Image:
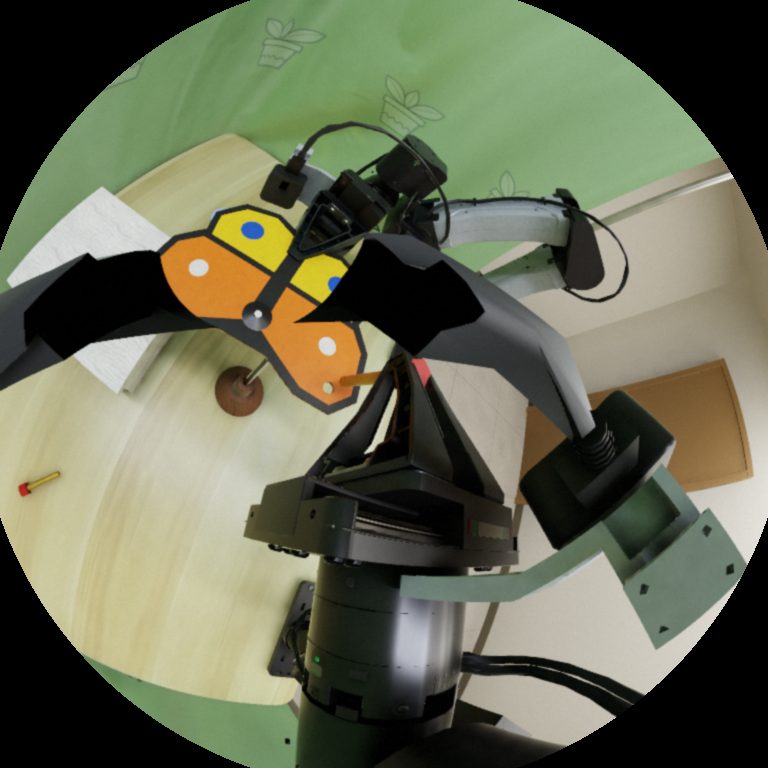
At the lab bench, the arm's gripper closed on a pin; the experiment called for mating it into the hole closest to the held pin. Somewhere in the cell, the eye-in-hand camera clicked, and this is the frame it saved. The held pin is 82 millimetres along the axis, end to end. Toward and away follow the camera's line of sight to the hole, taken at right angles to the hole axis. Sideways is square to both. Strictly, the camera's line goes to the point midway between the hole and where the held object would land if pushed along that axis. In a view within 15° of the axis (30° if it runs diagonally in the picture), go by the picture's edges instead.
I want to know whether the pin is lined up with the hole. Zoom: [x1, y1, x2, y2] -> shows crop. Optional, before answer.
[290, 330, 390, 430]
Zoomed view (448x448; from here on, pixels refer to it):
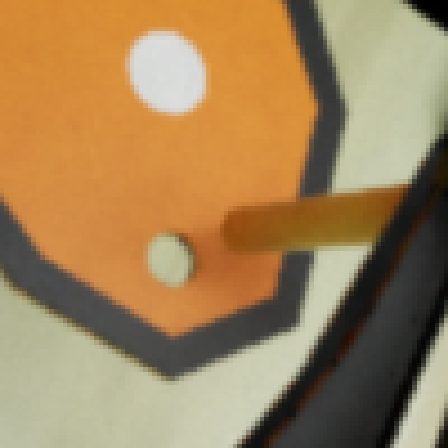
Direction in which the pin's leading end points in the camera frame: [-0.60, 0.05, 0.80]
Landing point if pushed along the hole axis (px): (192, 251)
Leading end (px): (237, 231)
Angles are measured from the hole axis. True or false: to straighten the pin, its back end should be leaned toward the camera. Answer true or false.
false
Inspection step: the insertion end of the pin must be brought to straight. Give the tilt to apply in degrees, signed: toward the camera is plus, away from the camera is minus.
5°
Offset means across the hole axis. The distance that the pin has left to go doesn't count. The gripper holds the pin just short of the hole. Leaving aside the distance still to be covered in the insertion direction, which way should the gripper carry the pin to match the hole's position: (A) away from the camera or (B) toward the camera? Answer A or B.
B
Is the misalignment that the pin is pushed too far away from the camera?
Yes
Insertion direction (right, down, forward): [-0.61, 0.21, 0.76]
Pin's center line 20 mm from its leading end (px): (299, 224)
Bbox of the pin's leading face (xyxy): [216, 207, 258, 255]
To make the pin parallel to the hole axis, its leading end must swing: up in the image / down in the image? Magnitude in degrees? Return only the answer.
8 degrees down
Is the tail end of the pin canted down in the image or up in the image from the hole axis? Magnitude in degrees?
8 degrees down
